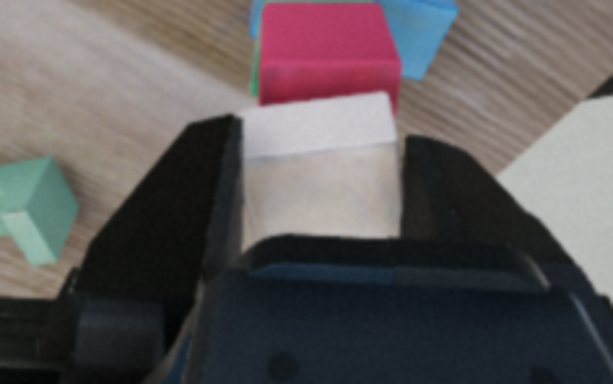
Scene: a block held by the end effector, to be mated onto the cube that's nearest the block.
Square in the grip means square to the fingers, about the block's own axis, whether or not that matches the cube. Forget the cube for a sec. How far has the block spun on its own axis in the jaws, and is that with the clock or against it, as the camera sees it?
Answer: 11.5 degrees against the clock
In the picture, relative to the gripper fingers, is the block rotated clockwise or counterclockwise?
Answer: It's rotated counterclockwise.
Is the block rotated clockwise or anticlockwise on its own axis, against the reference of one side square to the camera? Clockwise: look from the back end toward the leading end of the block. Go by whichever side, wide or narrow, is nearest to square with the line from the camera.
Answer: Anticlockwise
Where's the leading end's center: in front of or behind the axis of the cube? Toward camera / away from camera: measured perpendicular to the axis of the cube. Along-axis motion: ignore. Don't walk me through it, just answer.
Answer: Behind
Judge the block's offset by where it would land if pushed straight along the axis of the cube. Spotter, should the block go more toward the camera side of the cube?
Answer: Yes
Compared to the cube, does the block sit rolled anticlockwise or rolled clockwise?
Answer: Anticlockwise
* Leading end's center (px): [321, 151]
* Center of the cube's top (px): [327, 123]
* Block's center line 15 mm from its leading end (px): [324, 207]
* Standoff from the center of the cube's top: 4 mm
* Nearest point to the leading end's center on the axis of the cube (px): [328, 134]
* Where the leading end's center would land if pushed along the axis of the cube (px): [320, 140]
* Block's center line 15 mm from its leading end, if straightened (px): [325, 205]
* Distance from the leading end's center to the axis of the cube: 5 mm
